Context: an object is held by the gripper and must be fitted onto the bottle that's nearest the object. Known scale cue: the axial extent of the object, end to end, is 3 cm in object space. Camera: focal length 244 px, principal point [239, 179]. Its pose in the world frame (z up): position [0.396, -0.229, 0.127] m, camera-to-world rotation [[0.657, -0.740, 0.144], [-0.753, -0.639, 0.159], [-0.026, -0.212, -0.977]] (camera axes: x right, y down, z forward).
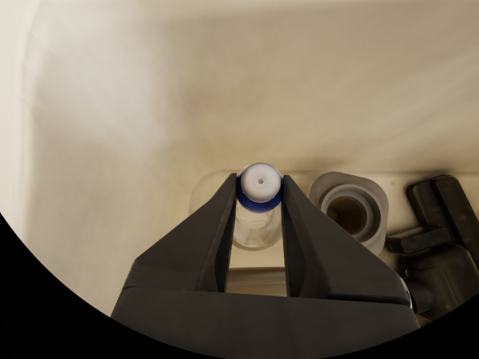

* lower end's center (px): [259, 190]
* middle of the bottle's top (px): [254, 207]
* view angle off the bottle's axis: 6.2°
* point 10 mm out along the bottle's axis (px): [255, 205]
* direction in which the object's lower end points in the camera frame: [0.05, 0.18, 0.98]
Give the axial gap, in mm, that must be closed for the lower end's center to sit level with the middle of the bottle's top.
Can't tell exactly from nearly end-on: roughly 0 to 6 mm. A side view would settle it.
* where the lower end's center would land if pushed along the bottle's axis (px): [258, 191]
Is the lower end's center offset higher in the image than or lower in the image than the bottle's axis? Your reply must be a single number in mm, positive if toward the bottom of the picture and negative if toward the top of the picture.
-9.2
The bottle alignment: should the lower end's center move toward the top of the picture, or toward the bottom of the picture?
down
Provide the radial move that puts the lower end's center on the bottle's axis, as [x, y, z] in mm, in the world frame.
[-8.4, -4.3, 0.0]
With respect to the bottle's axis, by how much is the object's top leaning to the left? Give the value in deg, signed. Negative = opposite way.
1.5
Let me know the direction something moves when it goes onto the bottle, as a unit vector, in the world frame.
[0.00, 0.00, -1.00]
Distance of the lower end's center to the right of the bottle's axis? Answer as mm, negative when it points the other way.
2.3
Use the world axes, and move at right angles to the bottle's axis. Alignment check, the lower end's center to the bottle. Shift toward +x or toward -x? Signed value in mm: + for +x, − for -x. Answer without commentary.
-8.4
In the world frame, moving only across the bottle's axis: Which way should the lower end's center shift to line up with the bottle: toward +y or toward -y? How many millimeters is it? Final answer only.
-y, 4.3 mm
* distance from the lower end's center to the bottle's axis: 9.5 mm
